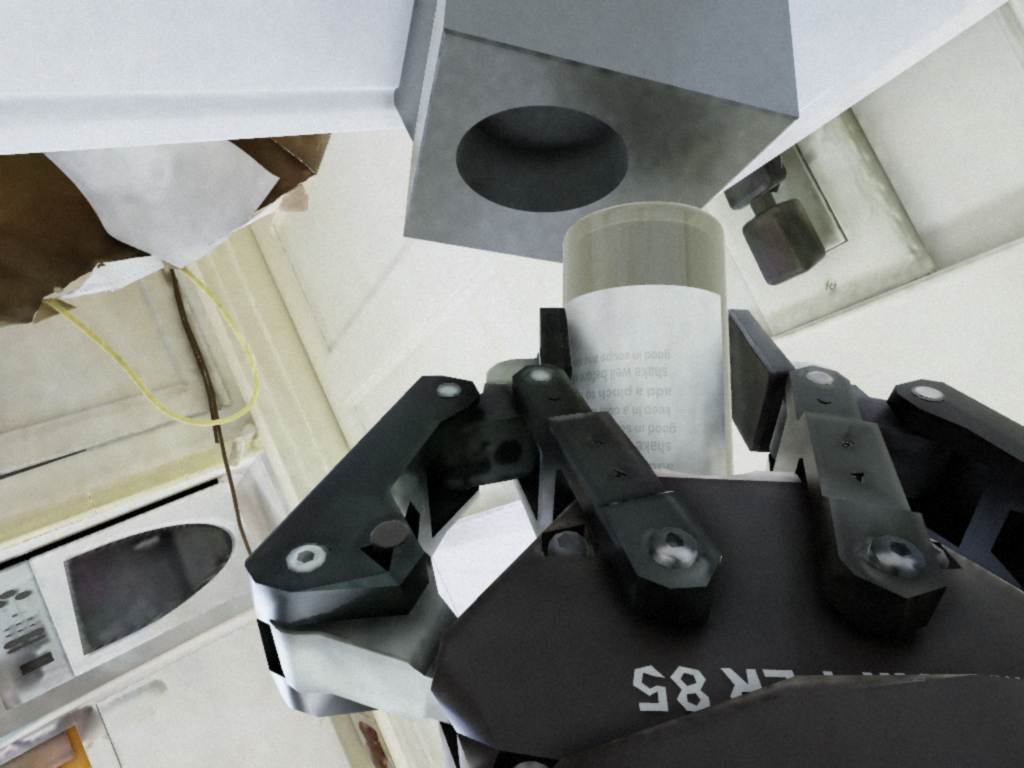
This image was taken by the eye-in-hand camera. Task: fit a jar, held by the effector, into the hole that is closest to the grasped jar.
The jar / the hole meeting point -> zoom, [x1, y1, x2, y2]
[290, 0, 920, 630]
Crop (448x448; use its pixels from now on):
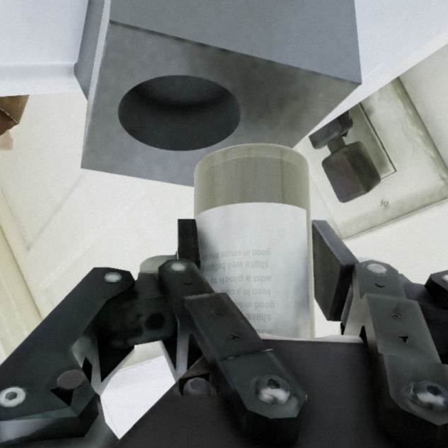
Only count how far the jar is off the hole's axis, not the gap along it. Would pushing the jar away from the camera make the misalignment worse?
Yes
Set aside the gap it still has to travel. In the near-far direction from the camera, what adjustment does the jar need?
Move it nearer the camera.
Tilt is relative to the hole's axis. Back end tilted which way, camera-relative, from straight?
Away from the camera.
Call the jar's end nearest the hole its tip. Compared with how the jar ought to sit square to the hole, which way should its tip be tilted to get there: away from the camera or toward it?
Away from the camera
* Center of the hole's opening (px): (178, 118)
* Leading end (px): (250, 166)
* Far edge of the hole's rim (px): (182, 150)
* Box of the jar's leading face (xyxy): [195, 140, 307, 186]
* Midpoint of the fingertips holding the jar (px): (246, 240)
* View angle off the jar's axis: 66.6 degrees
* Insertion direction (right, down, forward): [0.05, -0.96, 0.27]
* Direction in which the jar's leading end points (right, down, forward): [0.02, -0.98, 0.17]
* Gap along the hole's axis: 13.0 mm
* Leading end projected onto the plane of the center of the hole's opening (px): (249, 136)
